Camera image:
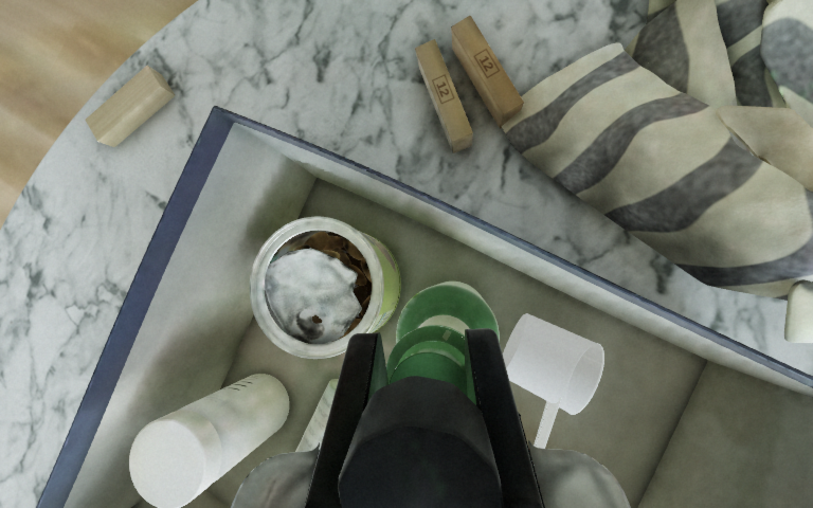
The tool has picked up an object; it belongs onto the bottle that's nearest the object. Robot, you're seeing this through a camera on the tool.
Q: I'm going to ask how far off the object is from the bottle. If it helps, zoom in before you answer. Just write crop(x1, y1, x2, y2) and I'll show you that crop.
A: crop(330, 268, 570, 508)
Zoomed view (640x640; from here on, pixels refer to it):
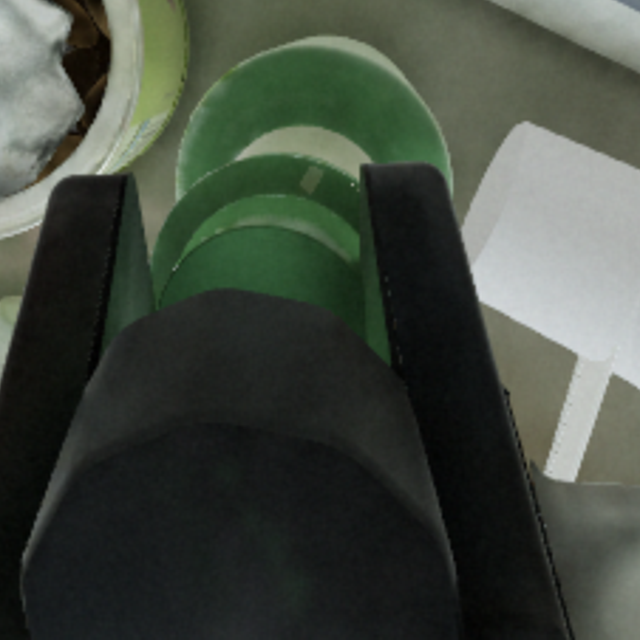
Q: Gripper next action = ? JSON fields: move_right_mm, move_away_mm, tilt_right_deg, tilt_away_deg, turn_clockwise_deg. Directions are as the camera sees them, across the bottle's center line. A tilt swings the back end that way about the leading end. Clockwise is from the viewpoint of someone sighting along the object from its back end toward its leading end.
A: {"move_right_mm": -0.9, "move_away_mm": 0.5, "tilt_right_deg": -7, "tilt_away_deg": -8, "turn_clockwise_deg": 0}
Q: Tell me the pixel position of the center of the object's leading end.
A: (246, 449)
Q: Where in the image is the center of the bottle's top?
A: (264, 339)
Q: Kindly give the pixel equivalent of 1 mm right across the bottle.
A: 11.5
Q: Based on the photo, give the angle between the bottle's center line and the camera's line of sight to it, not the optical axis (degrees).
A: 19.1°
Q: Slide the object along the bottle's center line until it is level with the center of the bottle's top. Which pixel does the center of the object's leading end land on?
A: (276, 338)
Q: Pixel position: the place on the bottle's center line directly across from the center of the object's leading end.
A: (230, 451)
